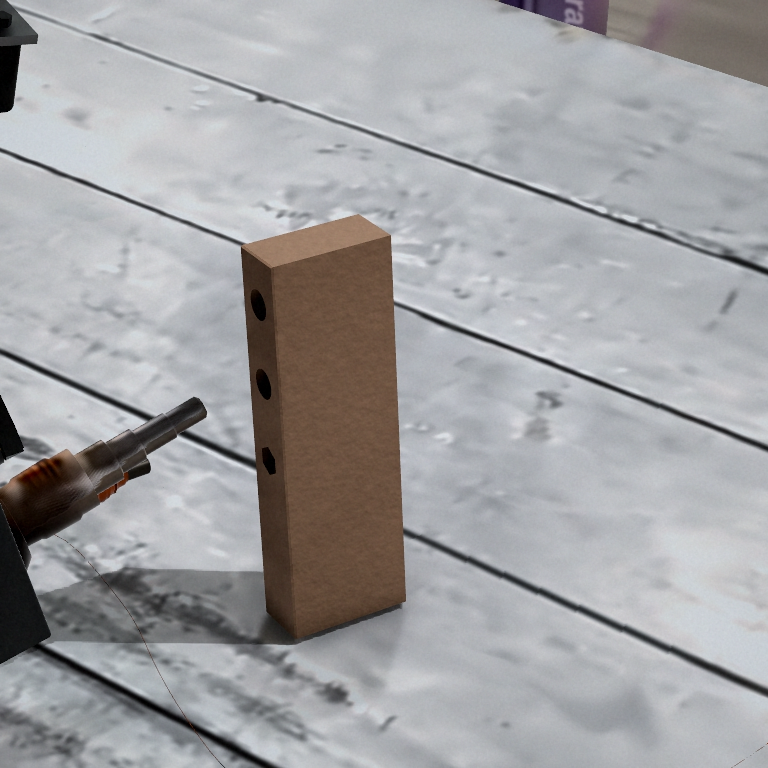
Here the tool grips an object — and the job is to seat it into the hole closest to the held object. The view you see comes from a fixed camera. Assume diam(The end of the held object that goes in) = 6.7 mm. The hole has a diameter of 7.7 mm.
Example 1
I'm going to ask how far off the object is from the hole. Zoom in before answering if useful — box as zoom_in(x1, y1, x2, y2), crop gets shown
zoom_in(90, 290, 330, 530)
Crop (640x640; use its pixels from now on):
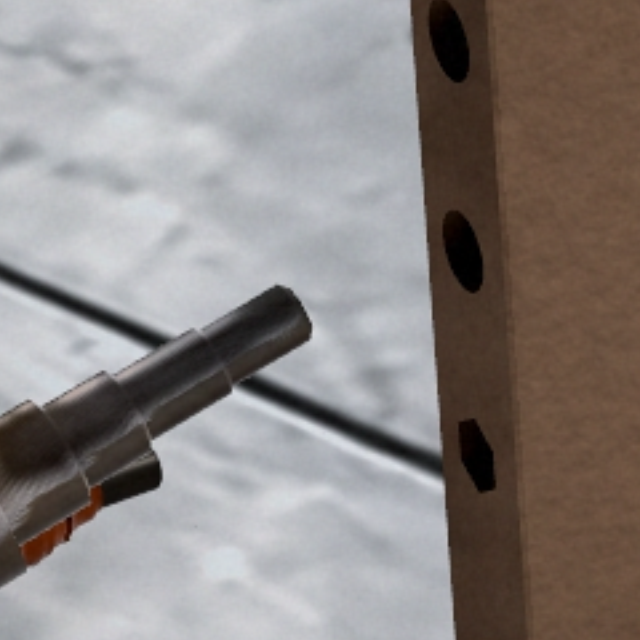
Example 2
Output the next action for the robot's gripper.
Swing the object's tail end 14 degrees up in the image and 12 degrees toward the camera, pivoting on its leading end. Shift the object 0.8 mm up in the image and 4.8 mm toward the camera. Then push it straight in.
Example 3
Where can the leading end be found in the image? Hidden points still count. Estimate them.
(299, 308)
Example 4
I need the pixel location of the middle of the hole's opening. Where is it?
(463, 251)
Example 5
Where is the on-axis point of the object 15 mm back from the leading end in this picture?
(153, 395)
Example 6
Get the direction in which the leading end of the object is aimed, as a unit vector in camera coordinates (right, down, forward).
[0.83, -0.50, 0.23]
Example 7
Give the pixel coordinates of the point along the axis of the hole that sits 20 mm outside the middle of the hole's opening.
(259, 310)
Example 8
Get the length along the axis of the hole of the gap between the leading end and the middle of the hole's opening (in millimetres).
14.4
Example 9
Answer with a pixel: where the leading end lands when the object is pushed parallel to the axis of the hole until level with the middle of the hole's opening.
(445, 265)
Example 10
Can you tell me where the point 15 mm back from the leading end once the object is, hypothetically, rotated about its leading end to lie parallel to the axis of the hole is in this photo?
(145, 354)
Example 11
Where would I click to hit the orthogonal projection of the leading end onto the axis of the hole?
(316, 294)
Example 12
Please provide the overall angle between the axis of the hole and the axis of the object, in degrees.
18
